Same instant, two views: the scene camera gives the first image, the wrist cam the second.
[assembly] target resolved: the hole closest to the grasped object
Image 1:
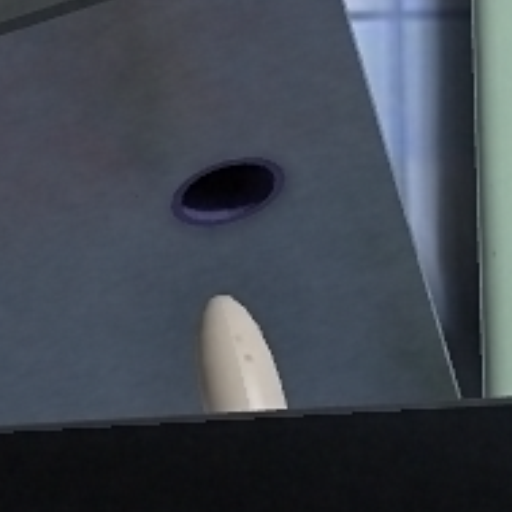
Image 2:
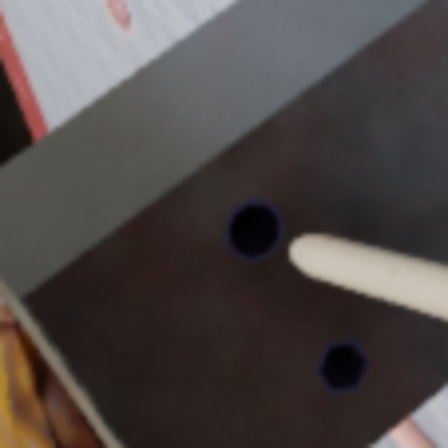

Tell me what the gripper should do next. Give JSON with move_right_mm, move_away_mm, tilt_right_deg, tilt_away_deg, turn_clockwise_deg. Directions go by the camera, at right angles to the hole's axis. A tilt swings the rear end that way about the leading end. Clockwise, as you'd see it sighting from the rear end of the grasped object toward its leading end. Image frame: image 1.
{"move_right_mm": 2.8, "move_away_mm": -2.1, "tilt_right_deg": 4, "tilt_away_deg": -12, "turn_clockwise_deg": 0}
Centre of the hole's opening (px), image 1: (228, 192)
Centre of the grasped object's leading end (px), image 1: (217, 295)
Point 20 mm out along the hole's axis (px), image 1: (312, 446)
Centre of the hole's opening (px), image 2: (254, 230)
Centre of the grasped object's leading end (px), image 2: (295, 248)
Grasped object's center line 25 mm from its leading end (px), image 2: (410, 281)
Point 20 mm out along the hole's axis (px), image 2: (308, 268)
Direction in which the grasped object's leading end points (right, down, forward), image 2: [-0.59, 0.00, 0.81]
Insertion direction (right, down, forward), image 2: [-0.41, -0.05, 0.91]
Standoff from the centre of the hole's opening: 6.0 mm
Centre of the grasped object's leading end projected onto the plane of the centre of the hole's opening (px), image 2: (279, 237)
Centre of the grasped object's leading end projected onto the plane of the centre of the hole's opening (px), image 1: (192, 220)
